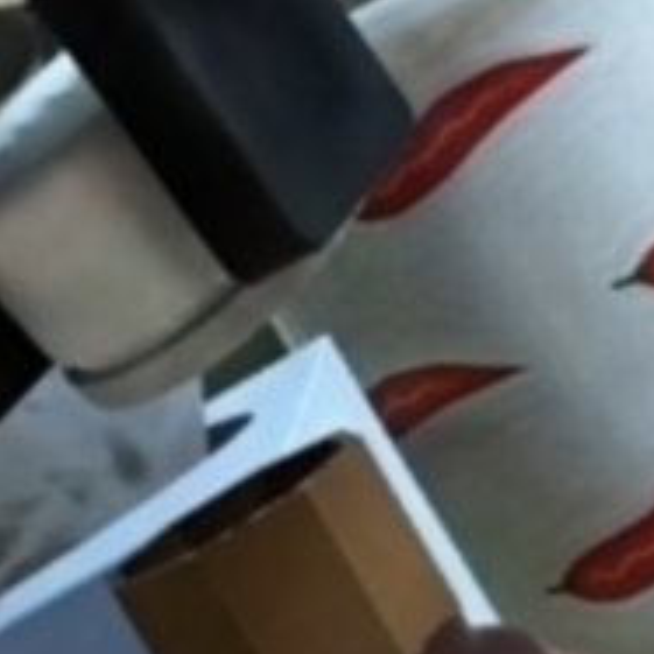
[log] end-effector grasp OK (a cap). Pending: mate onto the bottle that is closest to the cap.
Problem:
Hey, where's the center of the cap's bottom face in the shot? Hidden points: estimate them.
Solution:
(231, 270)
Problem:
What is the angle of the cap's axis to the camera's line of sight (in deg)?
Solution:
72
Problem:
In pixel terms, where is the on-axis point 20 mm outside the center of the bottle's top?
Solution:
(103, 295)
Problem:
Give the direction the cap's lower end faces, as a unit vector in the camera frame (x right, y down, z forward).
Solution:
[0.61, 0.70, 0.39]
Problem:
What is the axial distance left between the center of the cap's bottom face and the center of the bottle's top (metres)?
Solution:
0.017
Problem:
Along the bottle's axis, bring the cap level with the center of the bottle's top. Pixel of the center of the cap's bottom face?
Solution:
(338, 450)
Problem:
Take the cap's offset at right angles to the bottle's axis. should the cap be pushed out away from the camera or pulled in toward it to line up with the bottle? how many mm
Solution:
pushed out away from the camera, 4 mm
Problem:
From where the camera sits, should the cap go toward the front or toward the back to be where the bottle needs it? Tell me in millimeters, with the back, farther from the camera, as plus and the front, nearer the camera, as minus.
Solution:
+4 mm
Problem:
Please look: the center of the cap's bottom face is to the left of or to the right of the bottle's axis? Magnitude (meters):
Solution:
0.010 m right
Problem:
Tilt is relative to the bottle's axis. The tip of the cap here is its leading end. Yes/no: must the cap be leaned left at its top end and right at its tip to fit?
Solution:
no
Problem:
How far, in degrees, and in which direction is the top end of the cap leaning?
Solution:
13° to the left
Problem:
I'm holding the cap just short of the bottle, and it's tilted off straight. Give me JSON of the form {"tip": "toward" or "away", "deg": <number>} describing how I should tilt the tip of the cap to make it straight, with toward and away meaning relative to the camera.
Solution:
{"tip": "toward", "deg": 15}
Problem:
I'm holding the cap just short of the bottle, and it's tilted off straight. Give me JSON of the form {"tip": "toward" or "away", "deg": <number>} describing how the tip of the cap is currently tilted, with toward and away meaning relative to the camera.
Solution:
{"tip": "away", "deg": 15}
